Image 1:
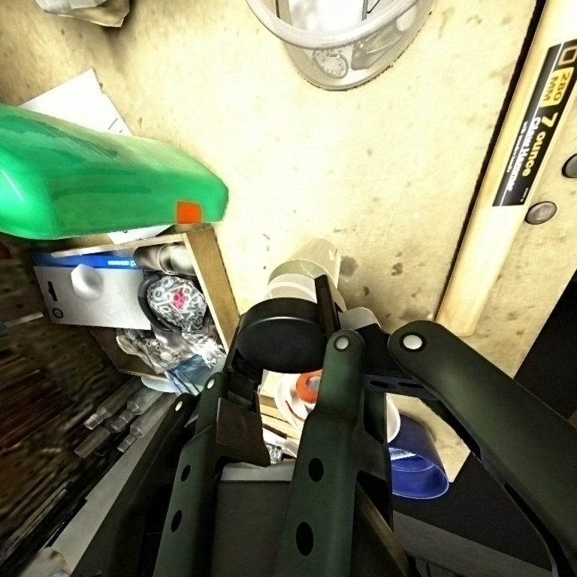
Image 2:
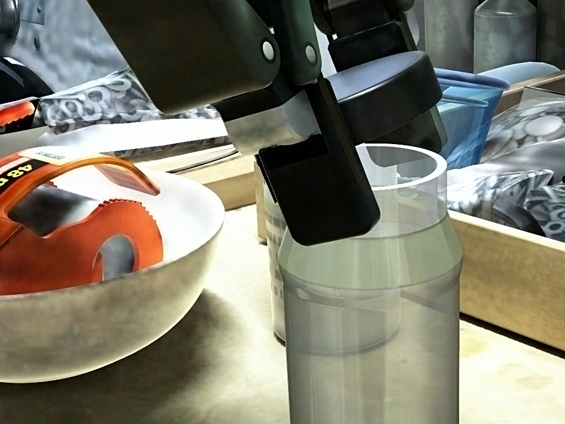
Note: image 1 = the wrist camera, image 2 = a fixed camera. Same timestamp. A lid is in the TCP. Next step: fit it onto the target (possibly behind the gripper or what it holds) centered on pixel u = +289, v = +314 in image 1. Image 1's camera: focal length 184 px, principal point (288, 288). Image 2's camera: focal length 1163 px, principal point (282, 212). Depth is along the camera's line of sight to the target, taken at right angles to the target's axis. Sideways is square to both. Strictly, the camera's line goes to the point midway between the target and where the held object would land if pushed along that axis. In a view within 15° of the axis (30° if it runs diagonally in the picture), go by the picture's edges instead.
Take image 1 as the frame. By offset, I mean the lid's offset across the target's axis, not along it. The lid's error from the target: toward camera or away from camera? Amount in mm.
Away from camera, 2.7 mm.

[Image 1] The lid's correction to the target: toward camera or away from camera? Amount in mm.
Toward camera, 2.7 mm.

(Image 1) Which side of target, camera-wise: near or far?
Far.

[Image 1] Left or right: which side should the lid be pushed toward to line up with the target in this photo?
left

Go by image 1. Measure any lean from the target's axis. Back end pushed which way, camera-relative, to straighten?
Toward the camera.

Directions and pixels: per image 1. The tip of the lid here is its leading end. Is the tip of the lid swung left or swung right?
It's swung left.
